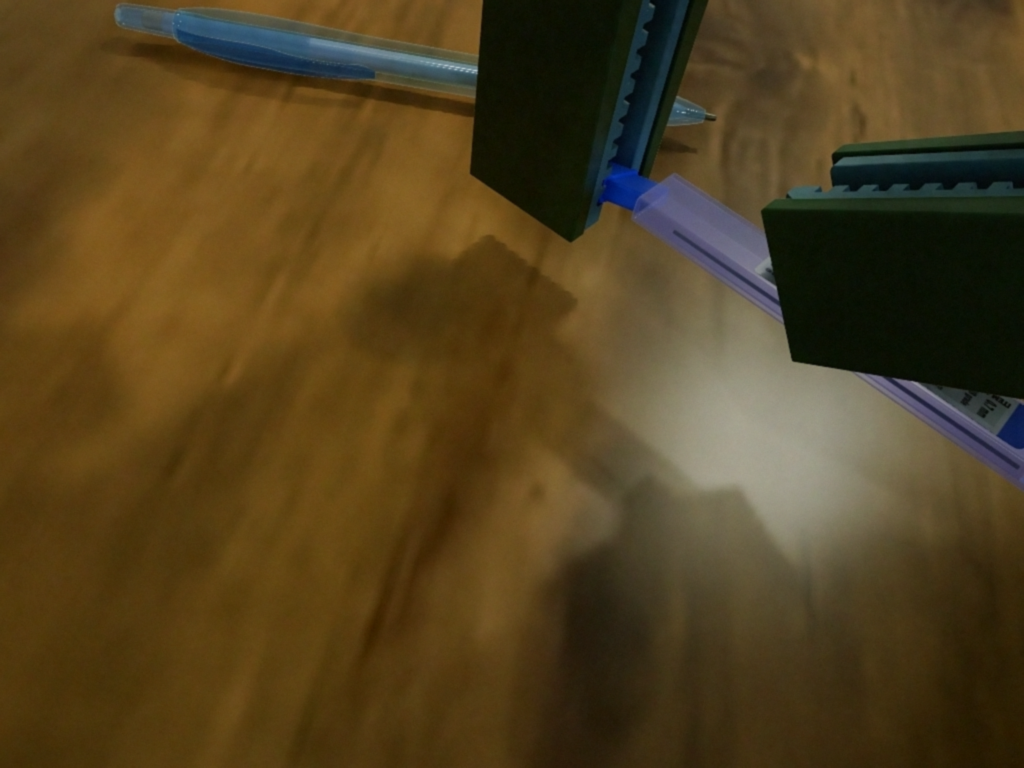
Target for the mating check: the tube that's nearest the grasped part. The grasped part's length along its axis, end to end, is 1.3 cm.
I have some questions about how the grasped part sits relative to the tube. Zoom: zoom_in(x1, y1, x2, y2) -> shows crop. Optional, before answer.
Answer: zoom_in(560, 120, 690, 250)
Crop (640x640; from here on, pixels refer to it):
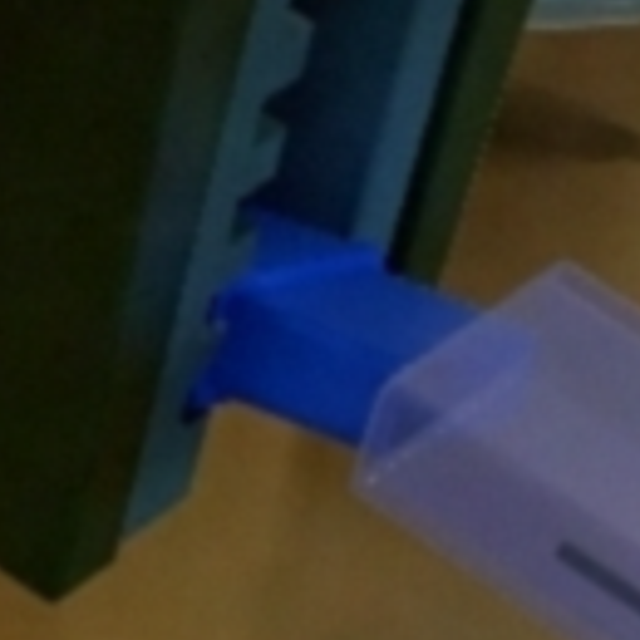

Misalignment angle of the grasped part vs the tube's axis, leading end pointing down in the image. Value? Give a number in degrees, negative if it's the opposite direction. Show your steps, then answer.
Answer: Leading end at (464, 395)
10 mm back along its center line: (229, 302)
If it were straight, that would be at (240, 243)
The difference has a component of 55.1 px down in the image
At about 29.37 px/mm, that's 55.1 / 29.37 = 1.9 mm
Its rear end leans asin(1.9 / 10) = 11° that way, so its leading end points up in the image
Answer: -11

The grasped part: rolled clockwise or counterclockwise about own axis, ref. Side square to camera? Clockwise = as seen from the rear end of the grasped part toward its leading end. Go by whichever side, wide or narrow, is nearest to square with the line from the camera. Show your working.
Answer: Across its leading end, its midline runs from (452, 444) to (477, 346)
Square to the camera, that would run from (444, 444) to (484, 346)
So it's rolled about 18° clockwise
Answer: Clockwise

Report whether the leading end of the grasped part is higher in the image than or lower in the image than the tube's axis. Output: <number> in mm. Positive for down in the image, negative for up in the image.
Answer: 0.5

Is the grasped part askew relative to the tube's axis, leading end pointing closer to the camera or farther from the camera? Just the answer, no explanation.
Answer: Closer

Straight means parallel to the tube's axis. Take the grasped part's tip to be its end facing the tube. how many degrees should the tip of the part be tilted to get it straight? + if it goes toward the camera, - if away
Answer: -8°

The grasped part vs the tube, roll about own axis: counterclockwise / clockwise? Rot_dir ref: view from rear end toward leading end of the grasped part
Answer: Counterclockwise

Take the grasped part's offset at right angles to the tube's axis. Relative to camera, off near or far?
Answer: Far

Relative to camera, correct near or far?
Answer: Near
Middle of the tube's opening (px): (457, 372)
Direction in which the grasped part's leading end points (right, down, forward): [0.75, 0.43, -0.51]

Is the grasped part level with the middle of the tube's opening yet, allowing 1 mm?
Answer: Yes
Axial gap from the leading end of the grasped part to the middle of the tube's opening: 0.9 mm
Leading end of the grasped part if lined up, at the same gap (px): (437, 359)
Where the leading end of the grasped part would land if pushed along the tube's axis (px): (484, 408)
